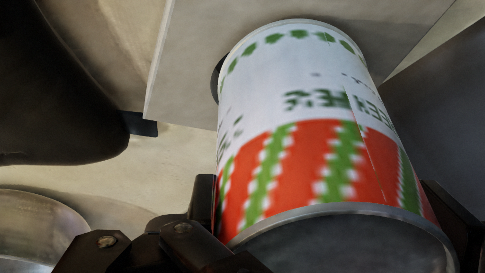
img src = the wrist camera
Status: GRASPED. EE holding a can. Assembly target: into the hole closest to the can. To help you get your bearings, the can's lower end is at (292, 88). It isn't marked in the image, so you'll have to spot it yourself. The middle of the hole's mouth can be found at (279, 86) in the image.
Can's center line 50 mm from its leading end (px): (304, 154)
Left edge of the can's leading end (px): (218, 98)
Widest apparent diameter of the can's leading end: 151 px
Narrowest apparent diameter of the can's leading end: 125 px
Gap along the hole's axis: 15.5 mm
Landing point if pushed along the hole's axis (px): (289, 66)
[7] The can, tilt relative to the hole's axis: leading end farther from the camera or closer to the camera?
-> Farther
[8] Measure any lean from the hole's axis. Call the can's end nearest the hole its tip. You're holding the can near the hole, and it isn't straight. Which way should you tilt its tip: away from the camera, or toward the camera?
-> toward
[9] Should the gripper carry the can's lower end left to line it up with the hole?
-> Yes
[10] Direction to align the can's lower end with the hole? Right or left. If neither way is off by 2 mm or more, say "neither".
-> Left
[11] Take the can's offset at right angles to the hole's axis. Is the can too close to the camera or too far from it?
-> Too close
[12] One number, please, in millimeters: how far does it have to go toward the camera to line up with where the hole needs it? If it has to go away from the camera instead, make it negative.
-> -15.1 mm
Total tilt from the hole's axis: 17°
